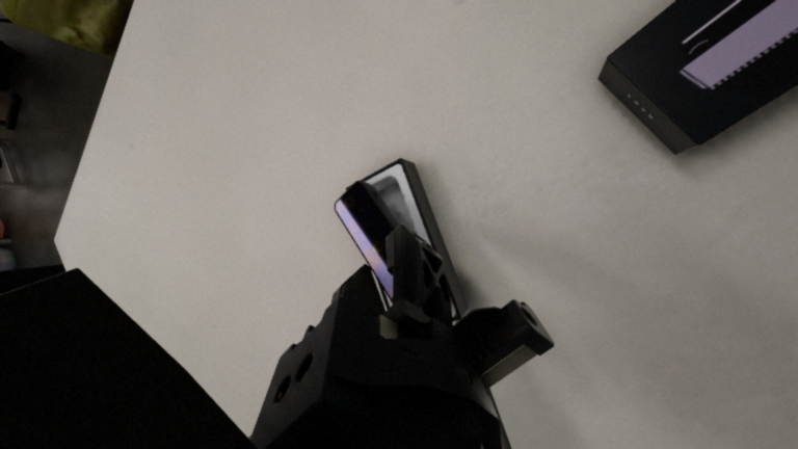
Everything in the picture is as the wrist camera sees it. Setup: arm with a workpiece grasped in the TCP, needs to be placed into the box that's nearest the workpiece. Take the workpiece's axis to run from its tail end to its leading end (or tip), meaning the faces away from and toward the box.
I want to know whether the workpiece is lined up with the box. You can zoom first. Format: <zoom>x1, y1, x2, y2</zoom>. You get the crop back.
<zoom>240, 70, 530, 360</zoom>
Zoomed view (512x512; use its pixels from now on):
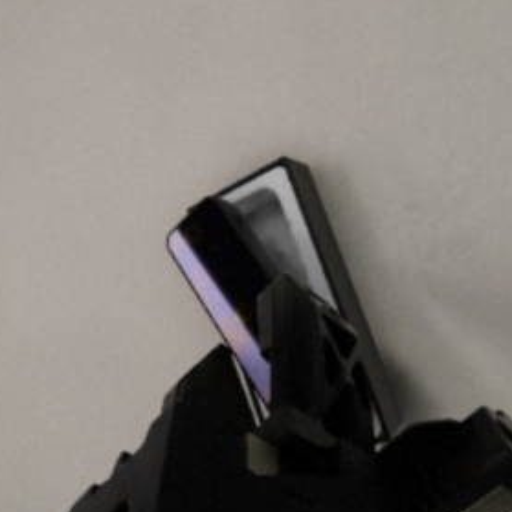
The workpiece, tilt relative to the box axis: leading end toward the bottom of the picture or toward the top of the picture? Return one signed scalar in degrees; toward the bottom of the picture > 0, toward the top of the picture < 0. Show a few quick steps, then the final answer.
Leading end at (274, 314)
10 mm back along its center line: (260, 316)
If it were straight, that would be at (260, 318)
The difference has a component of 2.1 px toward the top of the picture
At about 3.02 px/mm, that's 2.1 / 3.02 = 0.7 mm
Its tail end leans asin(0.7 / 10) = 4° that way, so its leading end points toward the bottom of the picture
Answer: +4
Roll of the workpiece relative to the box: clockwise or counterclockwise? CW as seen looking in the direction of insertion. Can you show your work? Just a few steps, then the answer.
Across its leading end, its midline runs from (212, 222) to (345, 421)
Matched to the box, that would run from (238, 203) to (312, 436)
So it's rolled about 18° counterclockwise
Answer: counterclockwise
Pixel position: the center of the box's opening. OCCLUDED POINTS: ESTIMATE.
(279, 314)
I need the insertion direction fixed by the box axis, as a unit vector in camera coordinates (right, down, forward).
[0.44, -0.04, 0.90]
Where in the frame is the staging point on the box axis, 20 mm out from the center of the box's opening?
(252, 321)
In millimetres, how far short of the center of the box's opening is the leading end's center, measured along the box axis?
5.2 mm
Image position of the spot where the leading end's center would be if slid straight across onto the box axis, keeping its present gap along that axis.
(273, 316)
